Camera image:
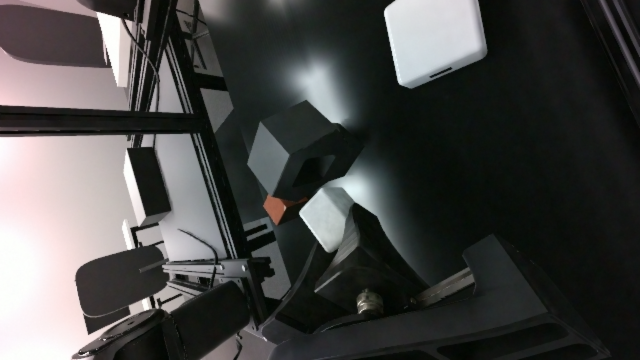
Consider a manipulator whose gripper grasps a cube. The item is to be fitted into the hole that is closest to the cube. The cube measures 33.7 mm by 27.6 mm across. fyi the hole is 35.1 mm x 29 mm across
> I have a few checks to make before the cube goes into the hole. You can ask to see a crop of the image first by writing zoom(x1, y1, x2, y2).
zoom(250, 140, 360, 250)
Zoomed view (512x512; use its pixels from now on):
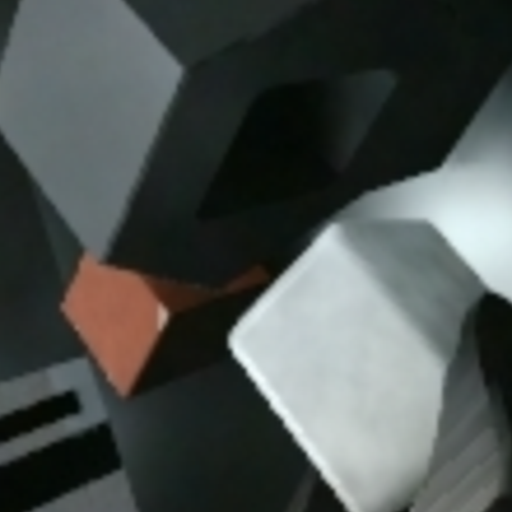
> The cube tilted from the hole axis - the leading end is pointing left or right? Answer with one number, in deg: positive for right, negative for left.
+2
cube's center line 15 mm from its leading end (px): (387, 345)
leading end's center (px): (328, 271)
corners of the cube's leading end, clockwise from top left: (334, 213), (425, 213), (323, 317), (217, 336)
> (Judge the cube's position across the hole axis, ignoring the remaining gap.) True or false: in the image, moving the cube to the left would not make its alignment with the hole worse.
False
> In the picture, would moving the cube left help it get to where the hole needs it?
No
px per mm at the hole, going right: 6.0
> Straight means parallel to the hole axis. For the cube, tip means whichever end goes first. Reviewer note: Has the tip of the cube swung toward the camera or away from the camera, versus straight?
The tip has swung 3° toward the camera.
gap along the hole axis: 20.0 mm
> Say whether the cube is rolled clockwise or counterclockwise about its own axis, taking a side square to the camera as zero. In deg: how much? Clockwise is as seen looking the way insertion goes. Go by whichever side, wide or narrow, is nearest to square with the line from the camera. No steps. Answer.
24 degrees counterclockwise
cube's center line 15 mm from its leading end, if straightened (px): (389, 342)
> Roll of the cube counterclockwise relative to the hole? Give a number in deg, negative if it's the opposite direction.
-18
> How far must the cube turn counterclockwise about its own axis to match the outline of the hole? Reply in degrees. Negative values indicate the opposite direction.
+18
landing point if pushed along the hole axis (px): (253, 184)
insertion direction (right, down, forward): [-0.61, -0.68, 0.40]
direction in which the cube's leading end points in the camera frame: [-0.60, -0.72, 0.35]
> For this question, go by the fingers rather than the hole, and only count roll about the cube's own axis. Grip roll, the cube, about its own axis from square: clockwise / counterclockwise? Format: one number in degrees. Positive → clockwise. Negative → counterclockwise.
+9
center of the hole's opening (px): (301, 143)
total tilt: 3 degrees
